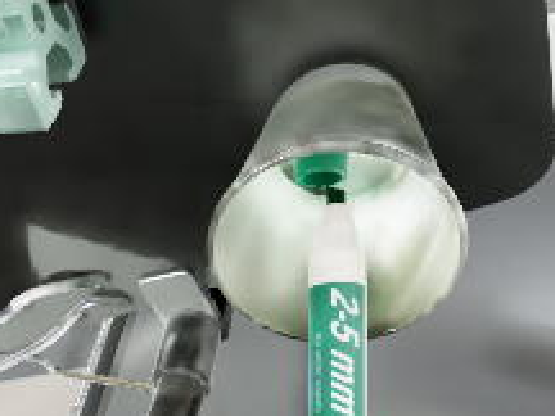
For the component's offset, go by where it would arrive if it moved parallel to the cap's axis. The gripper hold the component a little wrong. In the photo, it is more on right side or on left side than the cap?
Right side
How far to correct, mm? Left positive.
4 mm
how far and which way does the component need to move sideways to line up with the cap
4 mm left
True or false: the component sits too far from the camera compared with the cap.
False
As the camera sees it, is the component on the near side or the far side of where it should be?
the near side
